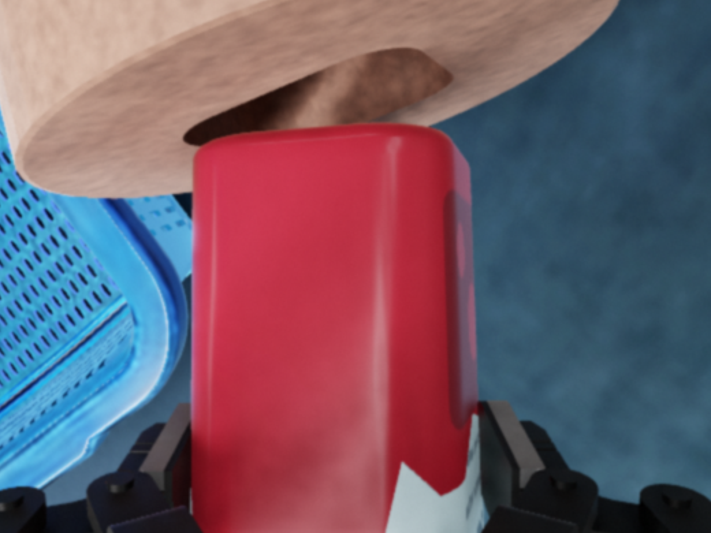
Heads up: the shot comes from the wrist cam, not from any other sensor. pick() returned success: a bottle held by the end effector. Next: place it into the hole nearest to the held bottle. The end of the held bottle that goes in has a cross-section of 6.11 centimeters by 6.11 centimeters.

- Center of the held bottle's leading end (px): (338, 149)
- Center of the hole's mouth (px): (325, 109)
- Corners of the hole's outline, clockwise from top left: (156, 140), (401, 35), (464, 83), (276, 157)
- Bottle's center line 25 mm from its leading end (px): (340, 249)
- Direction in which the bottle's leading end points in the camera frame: [-0.02, -0.99, 0.11]
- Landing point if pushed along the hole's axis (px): (325, 105)

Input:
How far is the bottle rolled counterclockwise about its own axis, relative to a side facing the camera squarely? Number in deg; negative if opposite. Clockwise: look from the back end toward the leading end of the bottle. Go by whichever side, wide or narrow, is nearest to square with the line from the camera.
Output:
+16

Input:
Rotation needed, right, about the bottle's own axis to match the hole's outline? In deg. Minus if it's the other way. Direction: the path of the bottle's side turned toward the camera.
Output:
-6

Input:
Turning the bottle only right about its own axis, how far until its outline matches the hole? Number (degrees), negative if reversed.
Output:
-6

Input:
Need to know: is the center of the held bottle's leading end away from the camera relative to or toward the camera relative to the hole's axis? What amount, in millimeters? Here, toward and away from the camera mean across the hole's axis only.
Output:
4.1 mm toward

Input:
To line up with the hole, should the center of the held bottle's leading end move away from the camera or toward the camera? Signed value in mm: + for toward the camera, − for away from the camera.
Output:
-4.1

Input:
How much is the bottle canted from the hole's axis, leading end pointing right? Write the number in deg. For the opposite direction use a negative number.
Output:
+16

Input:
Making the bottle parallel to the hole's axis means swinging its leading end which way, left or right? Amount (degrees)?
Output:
16 deg left
